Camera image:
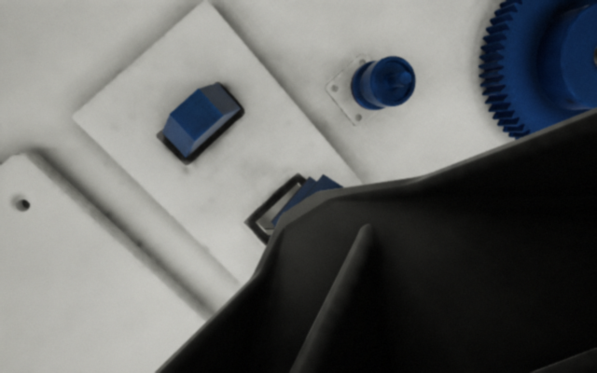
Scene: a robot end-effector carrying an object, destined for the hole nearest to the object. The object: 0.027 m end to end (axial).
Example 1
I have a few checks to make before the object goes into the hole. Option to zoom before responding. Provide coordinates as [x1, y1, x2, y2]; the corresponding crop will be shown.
[210, 120, 350, 260]
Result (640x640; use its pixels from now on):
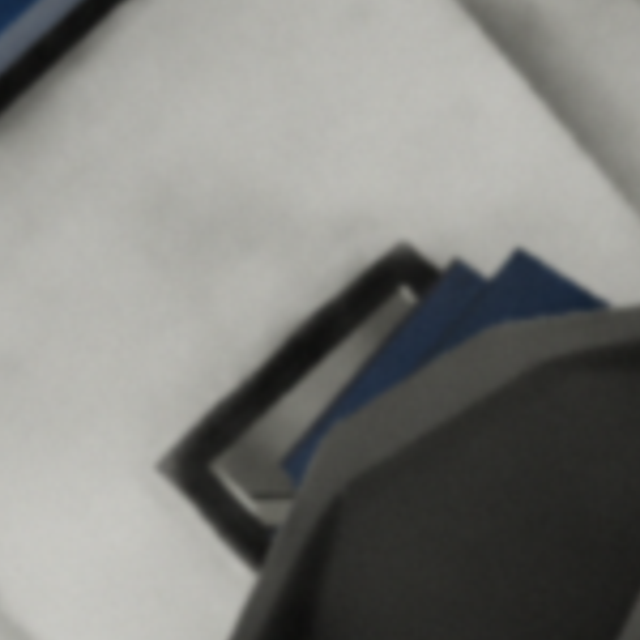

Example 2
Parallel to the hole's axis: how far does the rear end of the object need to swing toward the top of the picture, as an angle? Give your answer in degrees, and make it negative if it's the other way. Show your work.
Leading end at (413, 398)
10 mm back along its center line: (462, 447)
If it were straight, that would be at (451, 431)
The difference has a component of 17.2 px toward the bottom of the picture
At about 17.4 px/mm, that's 17.2 / 17.4 = 1.0 mm
Its rear end leans asin(1.0 / 10) = 6° that way, so its leading end points toward the top of the picture
Answer: 6

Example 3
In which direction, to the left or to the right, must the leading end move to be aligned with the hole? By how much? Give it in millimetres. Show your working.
Leading end at (413, 398), hole at (353, 424)
Gap along the axis ≈ 13.3 mm
Pushed straight in, it lands at (371, 361)
Its miss has a component of 18.6 px to the right
Scale that way ≈ 14.44 px/mm
Offset = 18.6 / 14.44 = 1.3 mm
Answer: Left, 1.3 mm

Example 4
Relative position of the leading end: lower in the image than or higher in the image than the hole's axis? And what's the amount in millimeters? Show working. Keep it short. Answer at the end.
Leading end at (413, 398), hole at (353, 424)
Gap along the axis ≈ 13.3 mm
Pushed straight in, it lands at (371, 361)
Its miss has a component of 61.7 px toward the top of the picture
Scale that way ≈ 14.45 px/mm
Offset = 61.7 / 14.45 = 4.3 mm
Answer: Higher, 4.3 mm
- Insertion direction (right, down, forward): [-0.21, -0.14, 0.97]
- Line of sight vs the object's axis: 23 degrees
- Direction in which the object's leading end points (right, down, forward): [-0.27, -0.23, 0.93]
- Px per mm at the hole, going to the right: 14.4
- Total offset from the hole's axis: 4.5 mm
